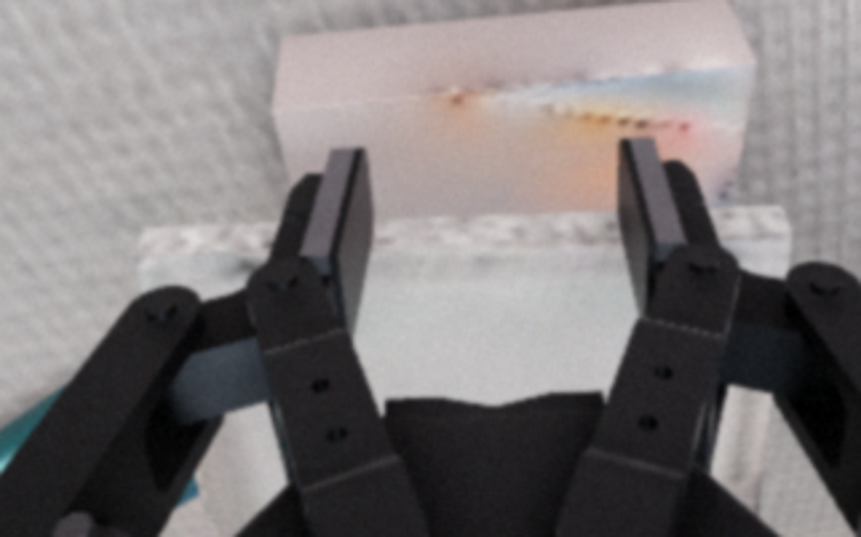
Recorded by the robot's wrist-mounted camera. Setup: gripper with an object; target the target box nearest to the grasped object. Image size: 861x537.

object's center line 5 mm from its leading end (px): [478, 388]
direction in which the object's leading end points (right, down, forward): [-0.02, -0.51, 0.86]
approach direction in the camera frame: [-0.10, -0.62, 0.78]
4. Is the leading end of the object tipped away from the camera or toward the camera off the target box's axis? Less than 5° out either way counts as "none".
away
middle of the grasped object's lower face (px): [478, 371]
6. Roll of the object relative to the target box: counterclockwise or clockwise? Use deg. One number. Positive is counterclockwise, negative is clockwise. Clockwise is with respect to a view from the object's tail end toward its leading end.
-1
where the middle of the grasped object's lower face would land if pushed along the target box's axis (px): [466, 229]
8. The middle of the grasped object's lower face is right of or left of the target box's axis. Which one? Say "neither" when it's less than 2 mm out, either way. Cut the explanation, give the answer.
left
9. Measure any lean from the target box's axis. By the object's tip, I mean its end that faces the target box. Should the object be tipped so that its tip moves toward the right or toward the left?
Its tip should move toward the left.
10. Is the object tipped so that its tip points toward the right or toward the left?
Its tip points toward the right.
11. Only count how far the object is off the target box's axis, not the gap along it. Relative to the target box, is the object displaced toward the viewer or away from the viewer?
Away from the viewer
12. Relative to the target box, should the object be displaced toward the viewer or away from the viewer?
Toward the viewer
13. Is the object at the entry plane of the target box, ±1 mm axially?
no
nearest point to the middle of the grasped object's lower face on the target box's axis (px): [543, 354]
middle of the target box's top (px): [522, 213]
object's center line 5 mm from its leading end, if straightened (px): [480, 389]
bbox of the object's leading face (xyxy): [140, 202, 796, 507]
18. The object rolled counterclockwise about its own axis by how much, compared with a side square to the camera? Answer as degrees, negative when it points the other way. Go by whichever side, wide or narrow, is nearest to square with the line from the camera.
+2
